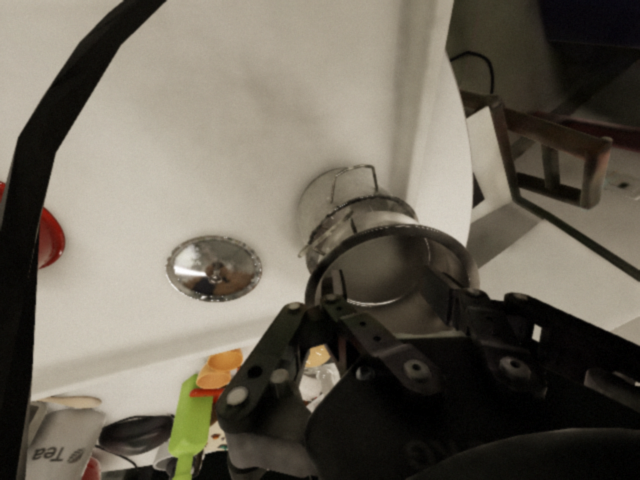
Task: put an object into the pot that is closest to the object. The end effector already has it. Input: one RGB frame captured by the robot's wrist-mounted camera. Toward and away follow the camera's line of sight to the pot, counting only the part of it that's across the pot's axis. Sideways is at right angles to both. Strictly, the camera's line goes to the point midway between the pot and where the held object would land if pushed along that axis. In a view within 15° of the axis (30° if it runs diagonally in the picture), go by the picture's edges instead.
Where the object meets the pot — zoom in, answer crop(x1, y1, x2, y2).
crop(280, 130, 490, 340)
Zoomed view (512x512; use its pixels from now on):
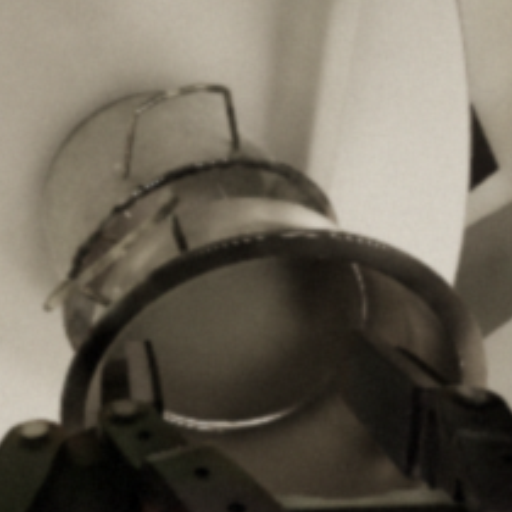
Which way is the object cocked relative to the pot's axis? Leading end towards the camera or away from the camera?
Away
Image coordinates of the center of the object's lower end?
(231, 324)
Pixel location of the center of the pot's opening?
(206, 292)
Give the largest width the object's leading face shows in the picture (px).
274 px
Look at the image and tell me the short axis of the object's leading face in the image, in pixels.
226 px
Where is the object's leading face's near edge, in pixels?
(170, 215)
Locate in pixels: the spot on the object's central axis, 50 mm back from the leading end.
(275, 440)
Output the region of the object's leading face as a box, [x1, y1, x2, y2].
[97, 197, 367, 427]
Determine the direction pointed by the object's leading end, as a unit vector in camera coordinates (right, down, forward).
[0.00, -0.45, 0.89]
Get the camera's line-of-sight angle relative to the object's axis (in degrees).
35°
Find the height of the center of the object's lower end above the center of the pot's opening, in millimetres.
17.0 mm
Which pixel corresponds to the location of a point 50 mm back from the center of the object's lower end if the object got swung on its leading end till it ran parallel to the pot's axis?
(314, 460)
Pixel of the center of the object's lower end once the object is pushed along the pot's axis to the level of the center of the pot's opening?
(210, 290)
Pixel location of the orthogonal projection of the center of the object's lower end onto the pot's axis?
(226, 326)
